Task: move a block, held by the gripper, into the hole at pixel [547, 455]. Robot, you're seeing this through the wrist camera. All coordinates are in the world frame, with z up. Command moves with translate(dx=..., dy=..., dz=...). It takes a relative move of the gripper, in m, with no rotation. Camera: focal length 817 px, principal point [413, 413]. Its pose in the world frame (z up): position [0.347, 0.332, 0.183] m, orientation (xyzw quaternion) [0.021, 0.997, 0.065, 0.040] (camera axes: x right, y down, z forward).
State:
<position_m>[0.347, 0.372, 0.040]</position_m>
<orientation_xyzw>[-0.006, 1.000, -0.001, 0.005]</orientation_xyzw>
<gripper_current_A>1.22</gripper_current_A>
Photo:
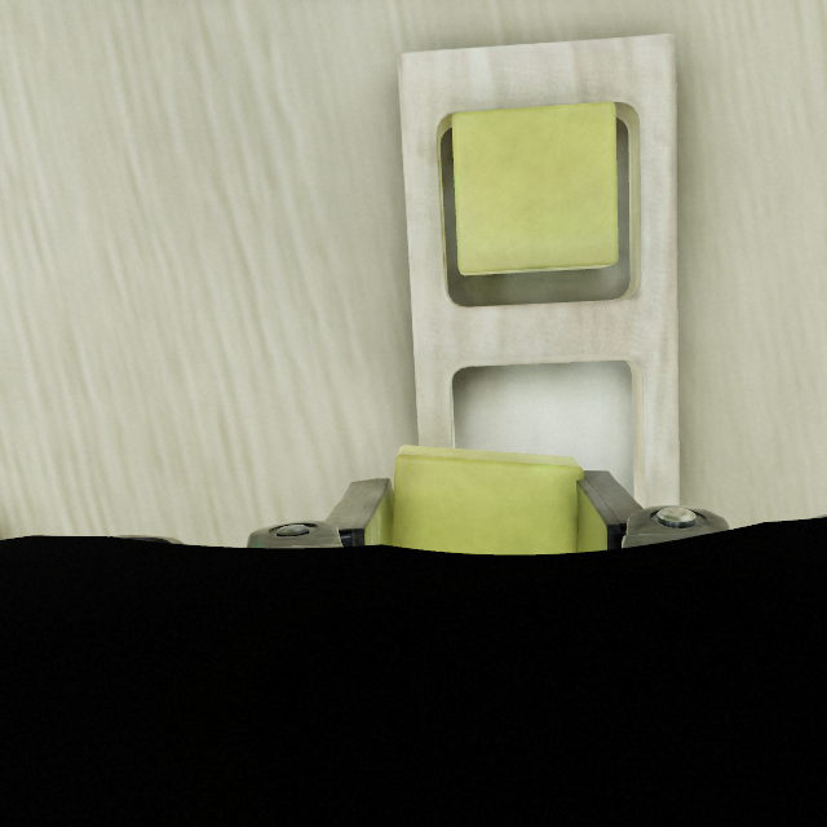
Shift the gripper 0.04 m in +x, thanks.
translate(dx=0.040, dy=0.000, dz=0.000)
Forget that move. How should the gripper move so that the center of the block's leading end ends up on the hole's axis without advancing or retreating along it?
translate(dx=-0.014, dy=-0.009, dz=0.000)
